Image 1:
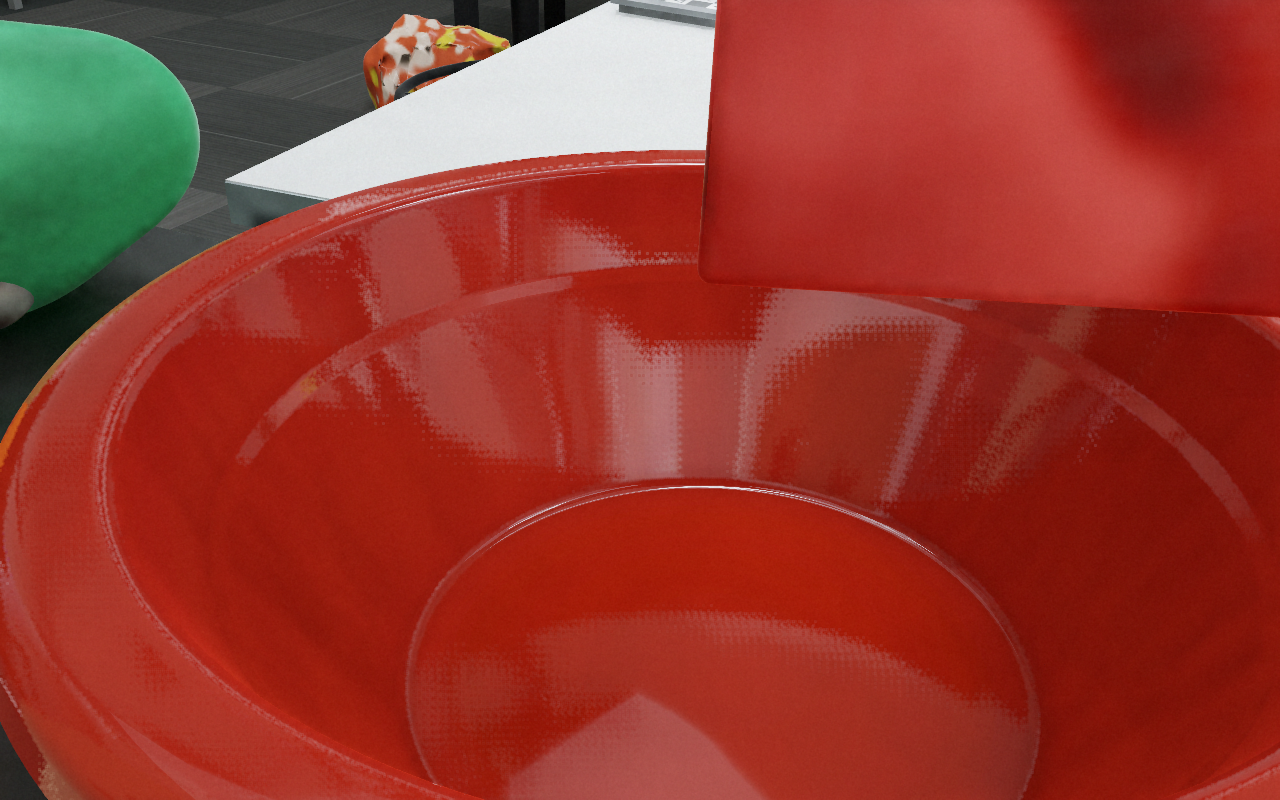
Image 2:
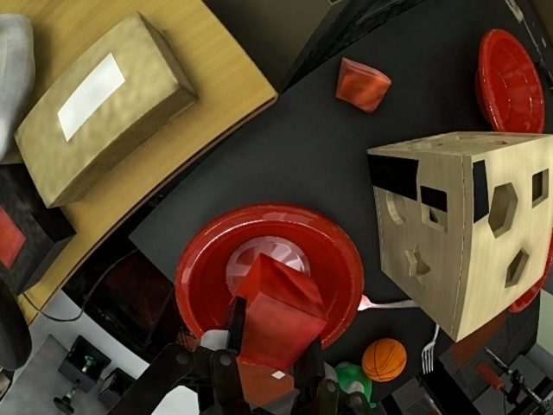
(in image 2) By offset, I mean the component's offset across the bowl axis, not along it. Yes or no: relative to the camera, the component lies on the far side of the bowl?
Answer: No
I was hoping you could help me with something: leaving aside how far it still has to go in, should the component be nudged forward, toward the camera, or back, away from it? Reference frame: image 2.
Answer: back
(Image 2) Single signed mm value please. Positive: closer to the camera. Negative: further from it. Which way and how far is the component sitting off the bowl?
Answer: 32
